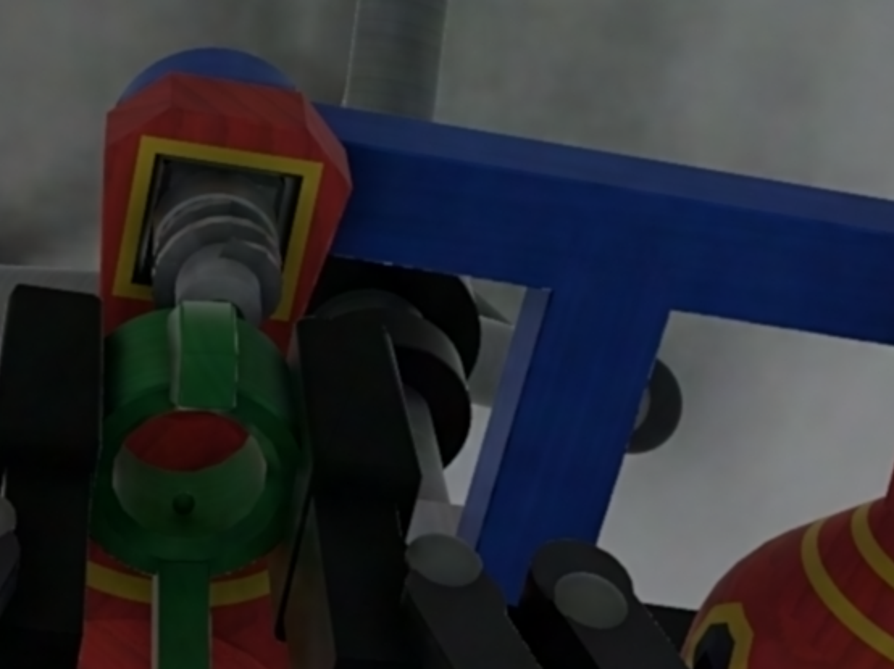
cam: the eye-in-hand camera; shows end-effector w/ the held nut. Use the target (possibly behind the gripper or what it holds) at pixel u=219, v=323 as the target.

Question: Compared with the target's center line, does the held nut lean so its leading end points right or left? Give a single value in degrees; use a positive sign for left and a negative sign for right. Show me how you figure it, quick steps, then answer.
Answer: Leading end at x=184, y=401
10 mm back along its center line: x=189, y=476
If it were straight, that would be at x=187, y=480
The difference has a component of 1.9 px right
At about 13.22 px/mm, that's 1.9 / 13.22 = 0.1 mm
Its tail end leans asin(0.1 / 10) = 1° that way, so its leading end points left
So: 1
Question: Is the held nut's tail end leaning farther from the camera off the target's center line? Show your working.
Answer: If it were straight, the held nut would be seen about 36° from end-on
It's seen about 34° from end-on
Its tail end leans 36 - 34 = 2° closer to the camera, so its leading end points farther from the camera
So: no
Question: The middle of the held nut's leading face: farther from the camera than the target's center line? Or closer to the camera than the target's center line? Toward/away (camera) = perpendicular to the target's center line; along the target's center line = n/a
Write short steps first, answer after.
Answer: Leading end at x=184, y=401, target at x=219, y=323
Gap along the axis ≈ 3.4 mm
Pushed straight on, it lands at x=183, y=376
Its miss has a component of 50.5 px farther from the camera
Scale that way ≈ 10.29 px/mm
Offset = 50.5 / 10.29 = 4.9 mm
So: farther
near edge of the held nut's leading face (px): x=177, y=304
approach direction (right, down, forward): [-0.03, -0.39, 0.92]
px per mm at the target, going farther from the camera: 10.4
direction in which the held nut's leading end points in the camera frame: [-0.04, -0.36, 0.93]
